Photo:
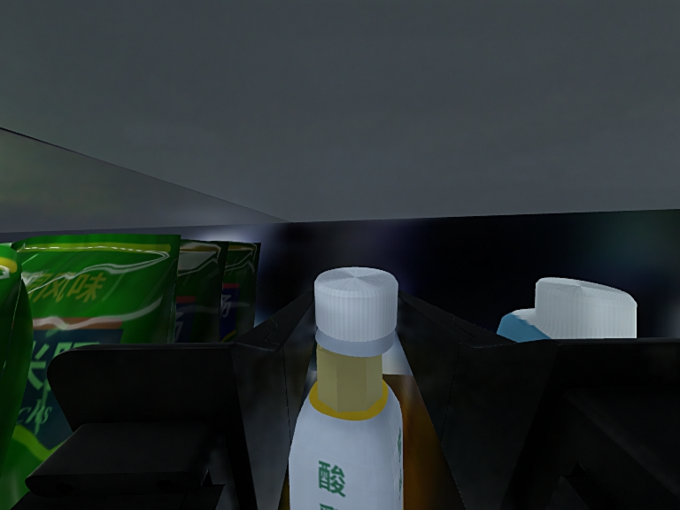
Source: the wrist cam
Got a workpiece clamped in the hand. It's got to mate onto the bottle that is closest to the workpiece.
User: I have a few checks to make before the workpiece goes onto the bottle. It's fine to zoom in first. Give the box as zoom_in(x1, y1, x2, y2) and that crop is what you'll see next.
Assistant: zoom_in(320, 260, 450, 390)
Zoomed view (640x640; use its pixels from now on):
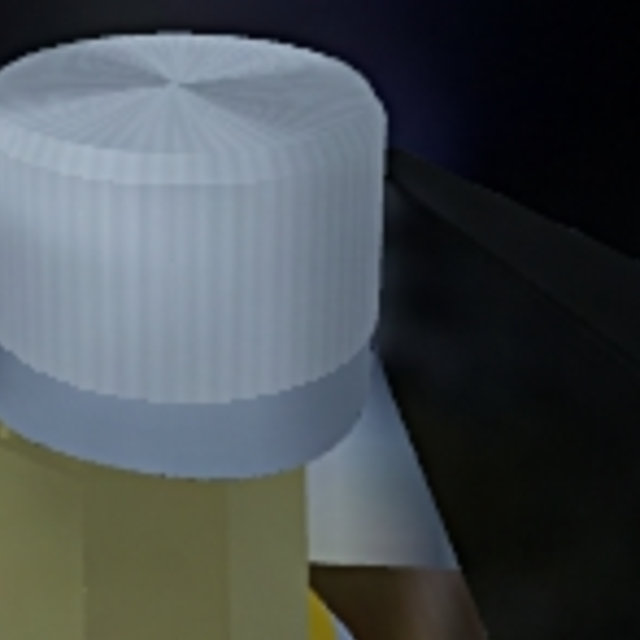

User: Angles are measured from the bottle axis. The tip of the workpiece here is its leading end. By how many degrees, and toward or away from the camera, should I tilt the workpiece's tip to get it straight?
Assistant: 10 degrees, toward the camera.

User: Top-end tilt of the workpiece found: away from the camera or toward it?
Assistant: The top end is tilted 10° toward the camera.

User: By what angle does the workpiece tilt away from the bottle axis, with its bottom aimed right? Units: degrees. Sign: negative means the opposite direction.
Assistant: -1

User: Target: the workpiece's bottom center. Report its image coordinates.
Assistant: (177, 350)

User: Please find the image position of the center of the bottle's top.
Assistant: (141, 404)

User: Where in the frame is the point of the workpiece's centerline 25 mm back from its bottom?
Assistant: (177, 98)

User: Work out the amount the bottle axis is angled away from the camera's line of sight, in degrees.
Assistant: 66°

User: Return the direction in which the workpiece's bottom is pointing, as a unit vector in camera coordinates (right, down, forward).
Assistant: [0.02, 0.98, 0.21]

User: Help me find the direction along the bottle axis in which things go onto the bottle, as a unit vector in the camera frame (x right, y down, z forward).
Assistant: [0.02, 1.00, 0.04]

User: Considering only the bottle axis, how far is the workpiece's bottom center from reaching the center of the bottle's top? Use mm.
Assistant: 5.2 mm

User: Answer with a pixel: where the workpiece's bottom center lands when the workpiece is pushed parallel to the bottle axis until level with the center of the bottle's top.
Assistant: (178, 405)

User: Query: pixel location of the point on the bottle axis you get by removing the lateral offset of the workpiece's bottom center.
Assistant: (140, 350)

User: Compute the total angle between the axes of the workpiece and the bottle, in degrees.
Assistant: 10°
